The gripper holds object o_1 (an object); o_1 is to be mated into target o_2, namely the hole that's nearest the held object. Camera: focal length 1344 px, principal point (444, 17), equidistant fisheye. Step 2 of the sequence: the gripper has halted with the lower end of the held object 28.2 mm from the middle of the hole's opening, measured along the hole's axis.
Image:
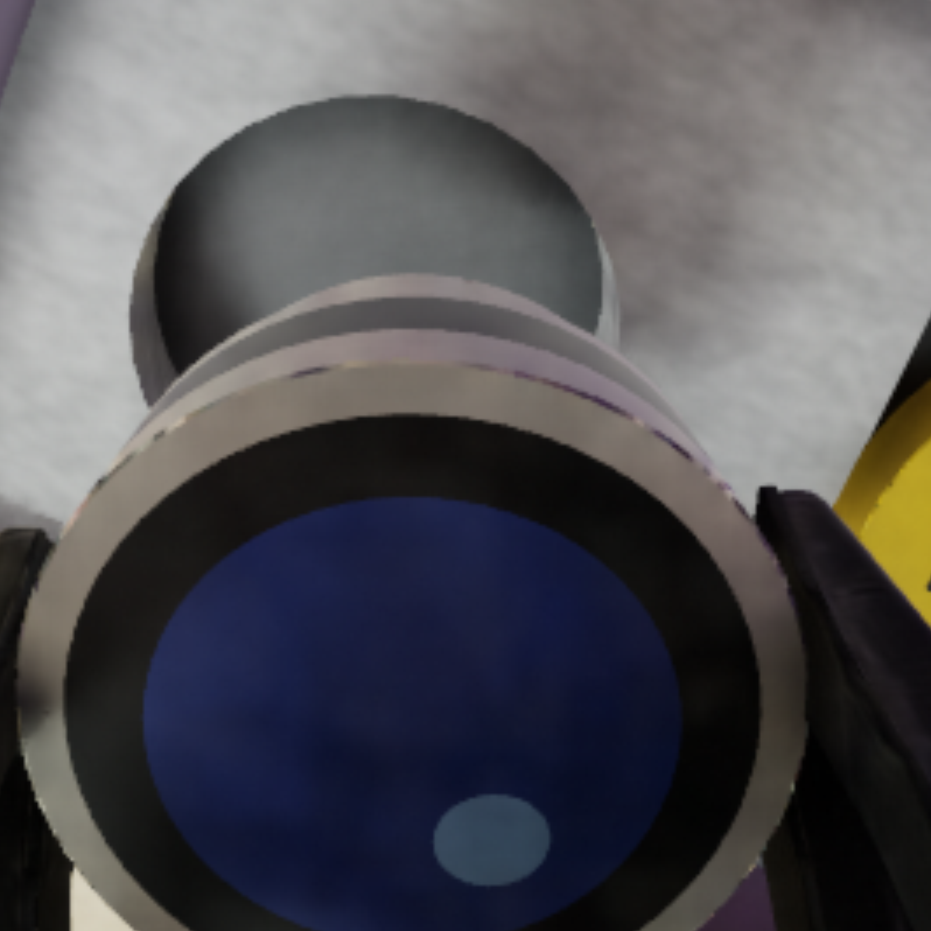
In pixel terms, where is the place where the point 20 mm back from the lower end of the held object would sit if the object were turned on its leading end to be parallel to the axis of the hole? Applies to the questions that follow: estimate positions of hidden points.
(416, 623)

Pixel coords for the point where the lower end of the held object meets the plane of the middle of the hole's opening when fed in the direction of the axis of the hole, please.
(415, 400)

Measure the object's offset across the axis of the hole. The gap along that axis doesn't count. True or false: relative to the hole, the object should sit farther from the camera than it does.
False

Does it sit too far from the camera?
Yes.

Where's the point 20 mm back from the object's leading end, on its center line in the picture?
(414, 593)

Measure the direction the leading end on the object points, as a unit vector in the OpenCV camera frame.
[-0.01, 0.02, 1.00]

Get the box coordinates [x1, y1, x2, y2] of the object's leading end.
[170, 274, 660, 726]

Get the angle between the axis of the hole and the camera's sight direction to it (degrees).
21

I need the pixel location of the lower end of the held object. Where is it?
(415, 514)

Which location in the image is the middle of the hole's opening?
(373, 338)

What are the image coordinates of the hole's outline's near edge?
(381, 94)

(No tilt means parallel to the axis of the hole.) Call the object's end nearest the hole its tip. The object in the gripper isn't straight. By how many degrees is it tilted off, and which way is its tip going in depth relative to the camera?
9°, tip away from the camera

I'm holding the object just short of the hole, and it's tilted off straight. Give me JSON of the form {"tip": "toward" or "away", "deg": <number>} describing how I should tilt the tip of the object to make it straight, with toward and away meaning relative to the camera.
{"tip": "toward", "deg": 9}

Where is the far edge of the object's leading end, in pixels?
(407, 727)
